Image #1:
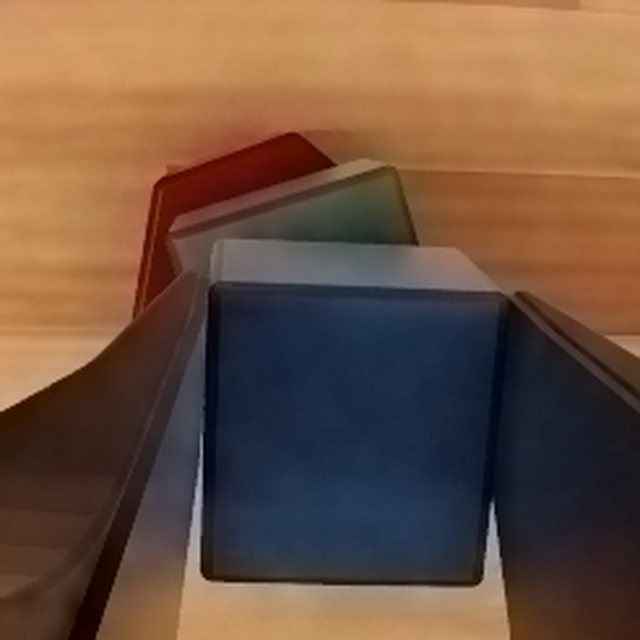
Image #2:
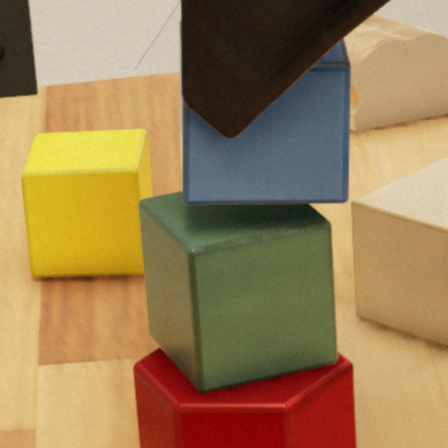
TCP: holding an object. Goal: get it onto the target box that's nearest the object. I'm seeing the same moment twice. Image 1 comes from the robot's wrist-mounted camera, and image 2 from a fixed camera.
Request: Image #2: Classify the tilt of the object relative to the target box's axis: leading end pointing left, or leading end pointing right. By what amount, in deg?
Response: Left, 4°

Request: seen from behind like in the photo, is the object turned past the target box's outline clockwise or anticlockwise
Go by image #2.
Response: clockwise

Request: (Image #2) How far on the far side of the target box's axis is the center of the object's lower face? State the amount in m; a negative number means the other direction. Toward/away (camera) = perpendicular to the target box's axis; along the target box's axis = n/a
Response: 0.002

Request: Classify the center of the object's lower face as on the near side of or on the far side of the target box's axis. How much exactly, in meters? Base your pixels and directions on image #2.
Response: Far side, 0.002 m

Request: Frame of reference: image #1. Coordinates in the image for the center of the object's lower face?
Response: [332, 370]

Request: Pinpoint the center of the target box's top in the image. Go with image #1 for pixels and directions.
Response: [314, 312]

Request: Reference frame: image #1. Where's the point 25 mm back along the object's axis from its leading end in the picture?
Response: [350, 437]

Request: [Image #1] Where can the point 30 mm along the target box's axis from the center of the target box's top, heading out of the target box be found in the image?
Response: [336, 358]

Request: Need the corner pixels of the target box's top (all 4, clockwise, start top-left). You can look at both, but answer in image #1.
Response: [160, 234], [397, 161], [462, 389], [233, 459]

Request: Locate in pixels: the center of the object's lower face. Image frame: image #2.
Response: [261, 176]

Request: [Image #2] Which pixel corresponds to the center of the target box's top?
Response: [232, 209]

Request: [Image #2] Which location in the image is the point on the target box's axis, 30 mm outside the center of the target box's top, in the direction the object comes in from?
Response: [222, 60]

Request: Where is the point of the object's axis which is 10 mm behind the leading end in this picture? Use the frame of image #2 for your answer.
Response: [262, 127]

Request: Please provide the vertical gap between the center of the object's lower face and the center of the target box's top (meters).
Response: 0.005 m

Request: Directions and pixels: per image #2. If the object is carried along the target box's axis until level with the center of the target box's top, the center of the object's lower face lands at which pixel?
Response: [263, 203]

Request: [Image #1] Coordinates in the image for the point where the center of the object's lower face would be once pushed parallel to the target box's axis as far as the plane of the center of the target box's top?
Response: [328, 362]

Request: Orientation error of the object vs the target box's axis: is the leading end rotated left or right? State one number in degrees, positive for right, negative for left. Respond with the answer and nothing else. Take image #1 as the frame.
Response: 1

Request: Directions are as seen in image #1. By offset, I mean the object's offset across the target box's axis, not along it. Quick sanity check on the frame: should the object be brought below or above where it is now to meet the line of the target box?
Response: Above

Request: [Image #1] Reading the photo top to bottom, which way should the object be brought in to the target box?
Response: Toward the top
